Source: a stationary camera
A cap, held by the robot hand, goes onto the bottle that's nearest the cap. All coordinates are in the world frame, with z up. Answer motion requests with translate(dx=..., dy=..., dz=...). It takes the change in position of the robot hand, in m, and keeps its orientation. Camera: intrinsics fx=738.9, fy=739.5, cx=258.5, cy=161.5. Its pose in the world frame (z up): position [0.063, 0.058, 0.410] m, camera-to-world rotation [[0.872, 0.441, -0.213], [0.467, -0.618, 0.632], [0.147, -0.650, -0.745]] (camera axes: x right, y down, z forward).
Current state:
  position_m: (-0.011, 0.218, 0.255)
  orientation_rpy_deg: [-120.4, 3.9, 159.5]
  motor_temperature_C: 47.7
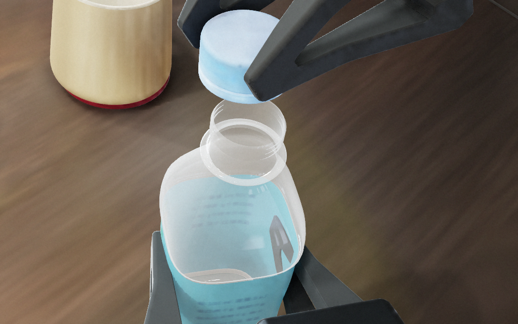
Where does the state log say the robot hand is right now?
(-0.011, 0.218, 0.255)
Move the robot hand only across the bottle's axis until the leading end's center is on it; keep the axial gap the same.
translate(dx=0.005, dy=0.001, dz=0.000)
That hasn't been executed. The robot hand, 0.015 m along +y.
translate(dx=0.000, dy=0.015, dz=0.000)
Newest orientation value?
[-120.4, 3.9, 159.5]
